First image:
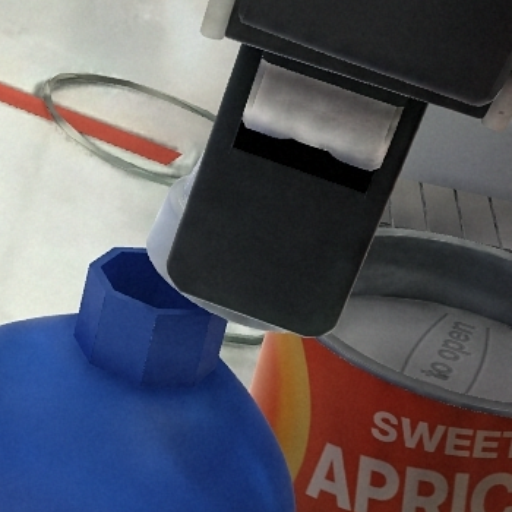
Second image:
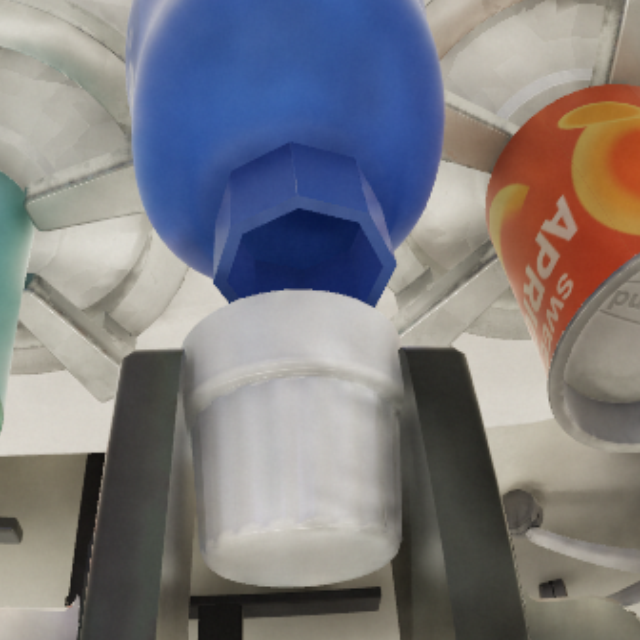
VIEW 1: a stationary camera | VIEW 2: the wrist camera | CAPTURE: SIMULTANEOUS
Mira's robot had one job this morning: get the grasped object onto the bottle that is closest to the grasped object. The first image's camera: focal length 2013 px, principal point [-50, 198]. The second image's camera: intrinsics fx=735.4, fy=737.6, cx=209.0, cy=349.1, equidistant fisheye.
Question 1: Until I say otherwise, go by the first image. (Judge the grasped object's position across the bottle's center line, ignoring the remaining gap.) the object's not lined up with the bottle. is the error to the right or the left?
to the right

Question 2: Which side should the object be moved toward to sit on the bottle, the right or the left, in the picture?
left

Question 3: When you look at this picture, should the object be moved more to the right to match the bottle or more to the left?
left

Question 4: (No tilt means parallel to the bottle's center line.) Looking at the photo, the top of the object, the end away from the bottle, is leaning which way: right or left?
right

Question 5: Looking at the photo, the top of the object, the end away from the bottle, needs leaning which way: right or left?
left

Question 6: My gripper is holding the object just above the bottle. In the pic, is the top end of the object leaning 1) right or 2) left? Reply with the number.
1

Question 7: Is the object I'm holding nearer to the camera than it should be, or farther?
It's nearer than it should be.

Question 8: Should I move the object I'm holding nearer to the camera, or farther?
I should move it farther.

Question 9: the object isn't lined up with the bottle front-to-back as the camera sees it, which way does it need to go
back, away from the camera
